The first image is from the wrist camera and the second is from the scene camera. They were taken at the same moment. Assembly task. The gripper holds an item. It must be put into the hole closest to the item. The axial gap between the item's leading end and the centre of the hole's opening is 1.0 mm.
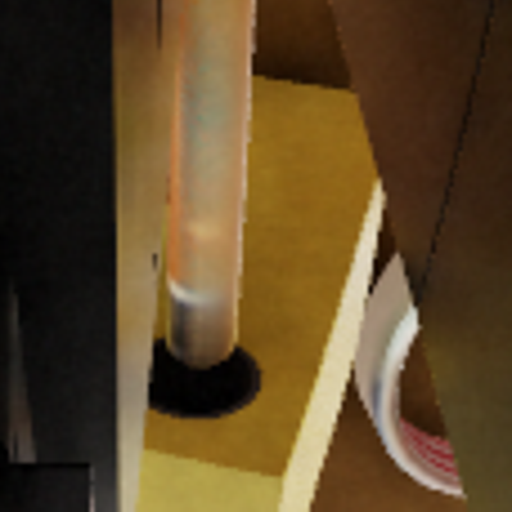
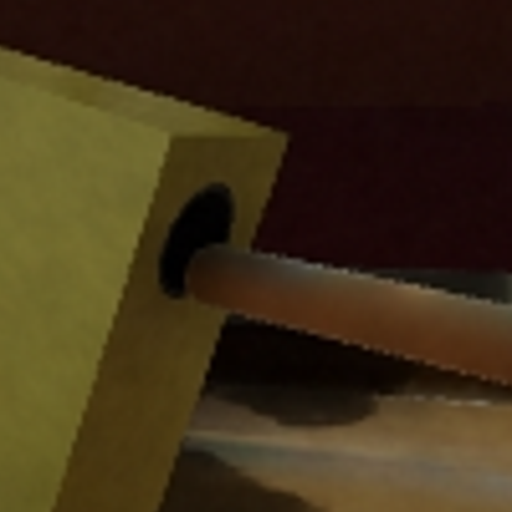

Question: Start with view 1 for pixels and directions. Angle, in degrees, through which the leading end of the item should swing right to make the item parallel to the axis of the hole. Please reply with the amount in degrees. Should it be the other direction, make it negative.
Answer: -3
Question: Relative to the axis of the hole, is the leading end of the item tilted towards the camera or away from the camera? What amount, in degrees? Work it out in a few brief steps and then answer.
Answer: Leading end at [200, 349]
30 mm back along its center line: [207, 164]
If it were straight, that would be at [225, 138]
The difference has a component of 24.2 px towards the camera
At about 5.3 px/mm, that's 24.2 / 5.3 = 4.6 mm
Its rear end leans asin(4.6 / 30) = 9° that way, so its leading end points away from the camera
Answer: 9° away
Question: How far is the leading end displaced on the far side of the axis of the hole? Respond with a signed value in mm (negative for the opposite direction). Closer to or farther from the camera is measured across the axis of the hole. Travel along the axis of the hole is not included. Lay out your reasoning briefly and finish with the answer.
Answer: View 1: leading end at [200, 349], hole at [194, 375]
View 2: leading end at [196, 271], hole at [197, 241]
Let g be the gap along the axis, d the offset away from view 1's camera, and s the offset to the right in view 1
s ≈ 0.4 mm
In view 1 it looks 3.1 mm out along the axis: 0.73 g + 0.68 d = 3.1
In view 2 it looks 3.3 mm across the axis (down is positive): 0.91 d + 0.42 s = 3.3
Solving: g = 1.0 mm, d = 3.4 mm
Answer: 3.4
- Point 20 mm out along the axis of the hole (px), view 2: [365, 308]
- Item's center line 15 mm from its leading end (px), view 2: [325, 301]
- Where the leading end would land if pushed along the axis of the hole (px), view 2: [189, 268]
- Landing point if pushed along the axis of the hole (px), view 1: [200, 355]
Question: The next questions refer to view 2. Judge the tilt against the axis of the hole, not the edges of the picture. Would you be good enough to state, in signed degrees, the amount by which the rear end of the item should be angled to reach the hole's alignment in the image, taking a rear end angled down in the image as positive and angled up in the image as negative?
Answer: +9°
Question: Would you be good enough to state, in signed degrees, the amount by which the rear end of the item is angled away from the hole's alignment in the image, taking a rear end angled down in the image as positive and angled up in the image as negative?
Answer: -9°
